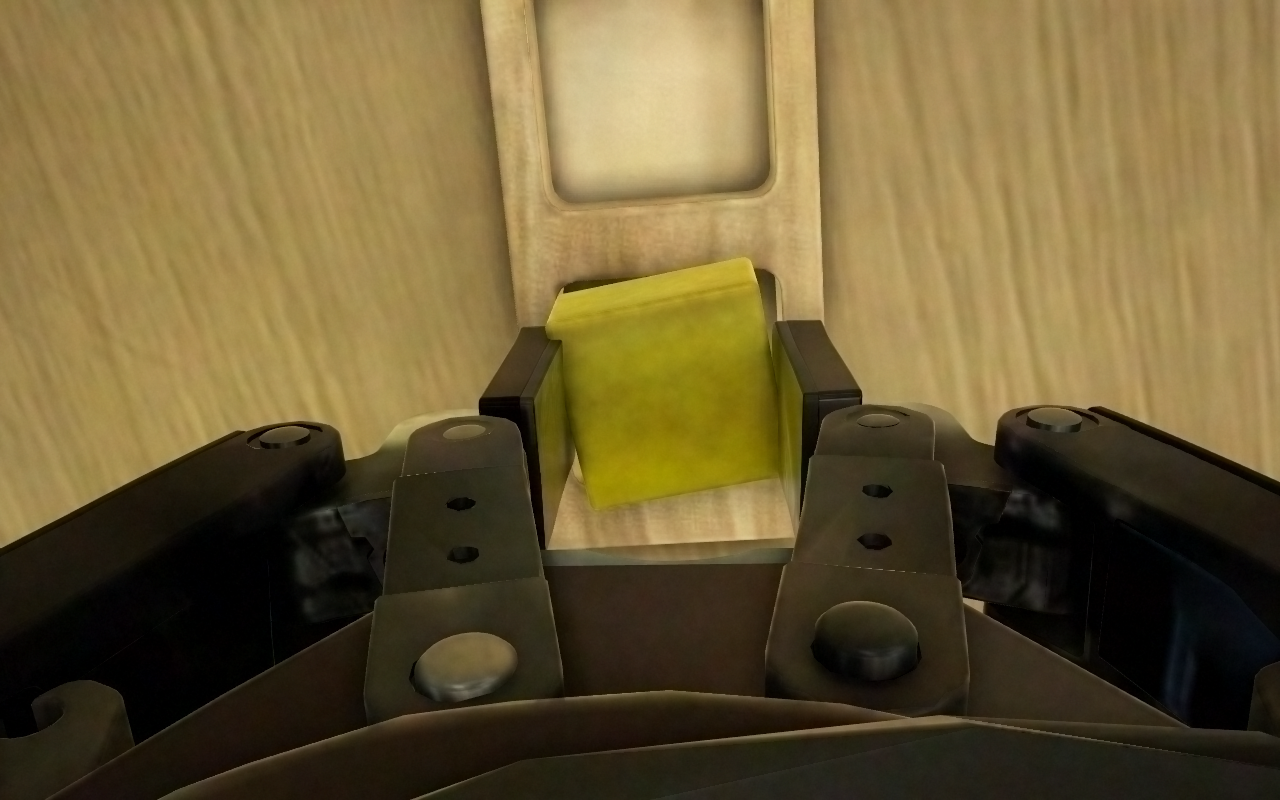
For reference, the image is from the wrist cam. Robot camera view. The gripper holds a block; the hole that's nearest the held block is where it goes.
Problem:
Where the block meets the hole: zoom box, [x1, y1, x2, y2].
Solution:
[430, 0, 970, 540]
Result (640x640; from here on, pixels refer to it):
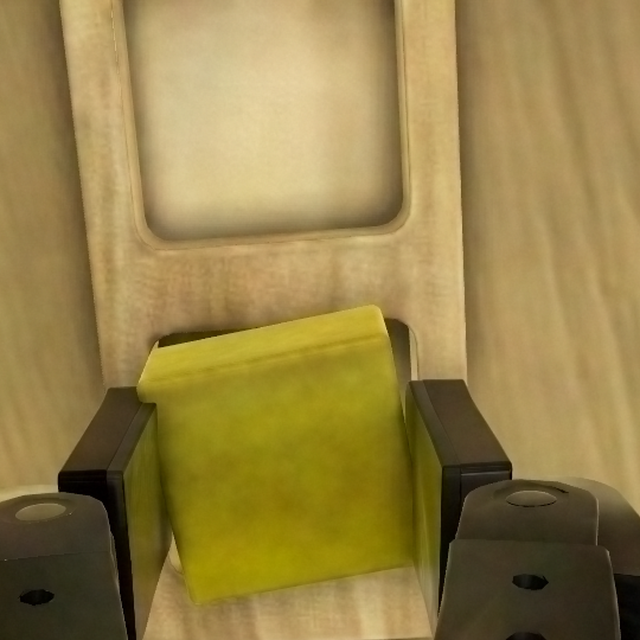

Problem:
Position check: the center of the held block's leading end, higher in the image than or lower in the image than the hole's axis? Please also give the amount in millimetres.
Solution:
Higher, 7.2 mm

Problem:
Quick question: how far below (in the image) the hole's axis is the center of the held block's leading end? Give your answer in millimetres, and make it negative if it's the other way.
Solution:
-7.2

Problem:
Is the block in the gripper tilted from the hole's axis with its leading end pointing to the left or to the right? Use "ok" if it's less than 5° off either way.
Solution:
ok

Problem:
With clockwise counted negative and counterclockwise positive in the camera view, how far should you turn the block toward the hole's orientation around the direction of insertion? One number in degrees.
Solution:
-8°

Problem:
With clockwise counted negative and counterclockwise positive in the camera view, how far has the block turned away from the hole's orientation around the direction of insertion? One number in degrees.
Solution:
+8°

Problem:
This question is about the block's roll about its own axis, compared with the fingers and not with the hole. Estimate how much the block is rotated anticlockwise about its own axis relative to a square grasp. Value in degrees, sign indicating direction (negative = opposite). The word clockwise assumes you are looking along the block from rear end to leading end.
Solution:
10

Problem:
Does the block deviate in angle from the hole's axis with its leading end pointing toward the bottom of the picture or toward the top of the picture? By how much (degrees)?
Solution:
Up, 4°

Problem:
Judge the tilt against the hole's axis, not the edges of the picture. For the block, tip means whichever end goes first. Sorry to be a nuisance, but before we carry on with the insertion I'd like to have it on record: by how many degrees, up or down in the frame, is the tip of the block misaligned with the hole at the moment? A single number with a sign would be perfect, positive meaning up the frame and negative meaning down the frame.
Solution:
+4°
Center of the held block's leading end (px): (285, 432)
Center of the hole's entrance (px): (290, 452)
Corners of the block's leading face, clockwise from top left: (148, 348), (379, 301), (417, 513), (199, 554)
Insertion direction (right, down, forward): [0.04, -0.29, 0.96]
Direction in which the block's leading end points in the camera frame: [0.03, -0.35, 0.94]
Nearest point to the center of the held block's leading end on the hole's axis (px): (289, 482)
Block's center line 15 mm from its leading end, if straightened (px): (284, 463)
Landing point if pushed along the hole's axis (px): (286, 406)
